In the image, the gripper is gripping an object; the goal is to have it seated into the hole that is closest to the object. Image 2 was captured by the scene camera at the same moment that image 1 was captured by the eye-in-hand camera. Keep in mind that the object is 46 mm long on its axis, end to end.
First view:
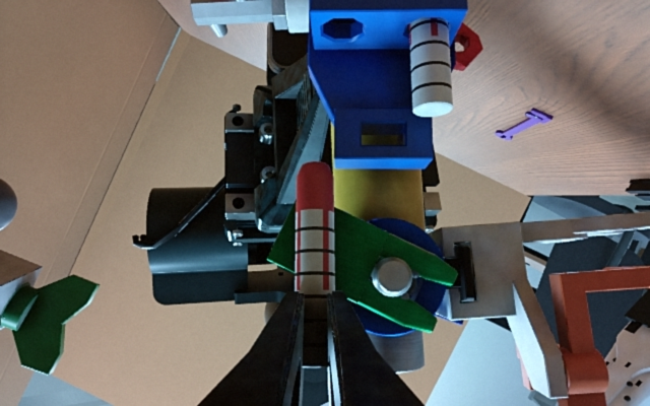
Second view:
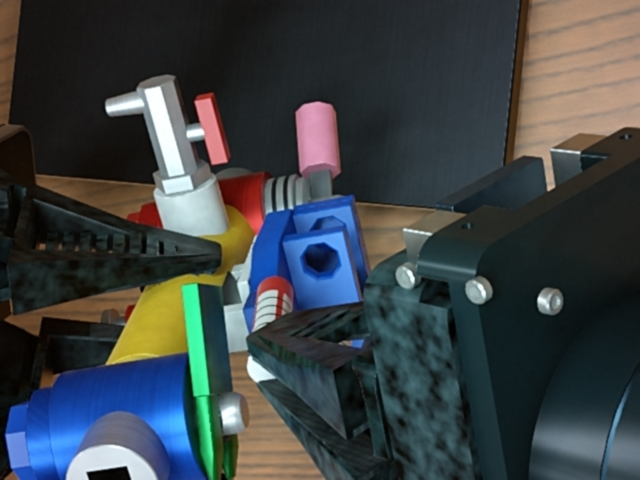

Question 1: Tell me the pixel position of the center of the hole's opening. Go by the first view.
[343, 30]

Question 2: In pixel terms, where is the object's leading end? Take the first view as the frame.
[315, 165]

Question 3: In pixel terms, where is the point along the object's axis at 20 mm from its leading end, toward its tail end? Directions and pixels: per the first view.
[315, 247]

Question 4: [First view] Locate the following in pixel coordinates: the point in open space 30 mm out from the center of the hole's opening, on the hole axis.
[344, 152]

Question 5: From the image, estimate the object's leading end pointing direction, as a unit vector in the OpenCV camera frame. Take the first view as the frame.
[0.00, -0.97, 0.25]

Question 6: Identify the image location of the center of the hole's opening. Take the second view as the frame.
[320, 261]

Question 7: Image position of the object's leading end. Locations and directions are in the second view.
[275, 288]

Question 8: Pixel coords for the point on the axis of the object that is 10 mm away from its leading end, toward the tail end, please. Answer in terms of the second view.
[274, 304]

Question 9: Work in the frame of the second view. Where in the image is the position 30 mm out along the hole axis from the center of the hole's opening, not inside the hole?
[306, 306]

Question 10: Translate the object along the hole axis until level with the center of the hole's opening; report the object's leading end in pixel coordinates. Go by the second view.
[292, 241]

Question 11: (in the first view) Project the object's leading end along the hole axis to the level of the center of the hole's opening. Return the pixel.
[315, 43]

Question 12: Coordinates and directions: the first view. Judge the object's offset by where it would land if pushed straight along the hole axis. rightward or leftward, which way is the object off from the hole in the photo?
leftward

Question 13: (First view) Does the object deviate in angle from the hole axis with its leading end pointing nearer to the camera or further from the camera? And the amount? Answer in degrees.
6 degrees further

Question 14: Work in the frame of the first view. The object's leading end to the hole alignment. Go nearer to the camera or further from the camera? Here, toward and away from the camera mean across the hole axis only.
Nearer

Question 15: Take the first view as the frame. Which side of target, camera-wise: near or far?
Far.

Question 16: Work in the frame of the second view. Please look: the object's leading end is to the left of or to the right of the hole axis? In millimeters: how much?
9 mm left

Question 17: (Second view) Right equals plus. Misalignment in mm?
-9 mm
